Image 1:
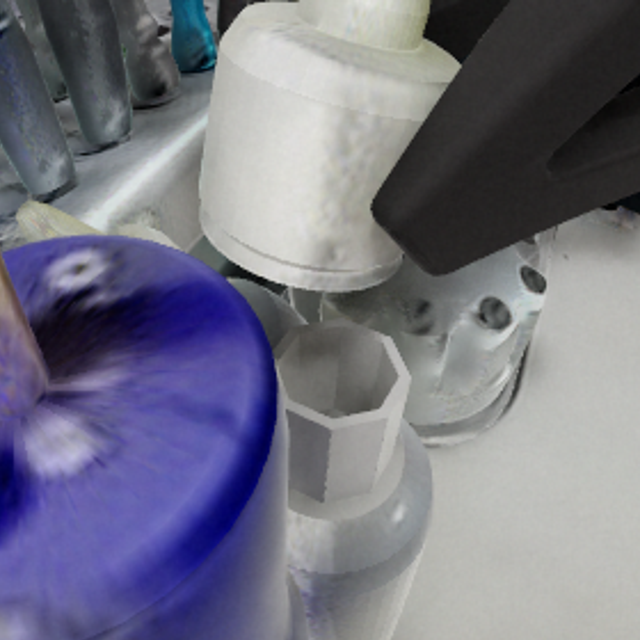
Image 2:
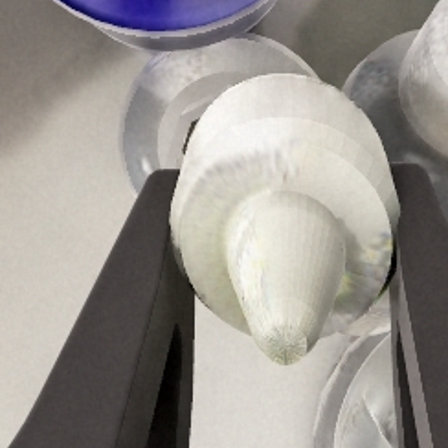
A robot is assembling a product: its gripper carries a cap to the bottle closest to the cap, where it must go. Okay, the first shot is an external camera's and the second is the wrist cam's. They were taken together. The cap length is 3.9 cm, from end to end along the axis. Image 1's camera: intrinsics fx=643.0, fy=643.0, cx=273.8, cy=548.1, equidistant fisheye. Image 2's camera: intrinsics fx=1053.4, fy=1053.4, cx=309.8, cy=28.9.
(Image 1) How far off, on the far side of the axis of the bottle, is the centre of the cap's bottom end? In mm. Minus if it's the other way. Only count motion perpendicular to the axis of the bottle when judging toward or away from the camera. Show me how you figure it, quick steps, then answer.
Leading end at [304, 223], bottle at [338, 369]
Gap along the axis ≈ 19.3 mm
Pushed straight on, it lands at [301, 344]
Its miss has a component of 22.8 px away from the camera
Scale that way ≈ 5.92 px/mm
Offset = 22.8 / 5.92 = 3.9 mm
Final answer: 3.9
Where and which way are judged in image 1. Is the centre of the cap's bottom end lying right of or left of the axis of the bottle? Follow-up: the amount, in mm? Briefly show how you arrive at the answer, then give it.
Leading end at [304, 223], bottle at [338, 369]
Gap along the axis ≈ 19.3 mm
Pushed straight on, it lands at [301, 344]
Its miss has a component of 38.0 px left
Scale that way ≈ 8.02 px/mm
Offset = 38.0 / 8.02 = 4.7 mm
Final answer: left, 4.7 mm
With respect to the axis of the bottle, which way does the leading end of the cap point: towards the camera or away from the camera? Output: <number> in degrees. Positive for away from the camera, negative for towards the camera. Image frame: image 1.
-4
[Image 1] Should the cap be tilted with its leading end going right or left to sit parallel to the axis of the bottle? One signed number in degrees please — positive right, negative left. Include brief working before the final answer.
Leading end at [304, 223]
20 mm back along its center line: [356, 51]
If it were straight, that would be at [308, 49]
The difference has a component of 48.0 px right
At about 11.76 px/mm, that's 48.0 / 11.76 = 4.1 mm
Its back end leans asin(4.1 / 20) = 12° that way, so its leading end points left
Final answer: 12
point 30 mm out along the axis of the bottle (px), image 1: [357, 160]
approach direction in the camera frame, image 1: [0.02, 0.41, 0.91]
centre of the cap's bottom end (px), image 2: [285, 169]
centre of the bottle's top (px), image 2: [233, 161]
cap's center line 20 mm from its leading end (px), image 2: [281, 239]
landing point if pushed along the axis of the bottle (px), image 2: [278, 150]
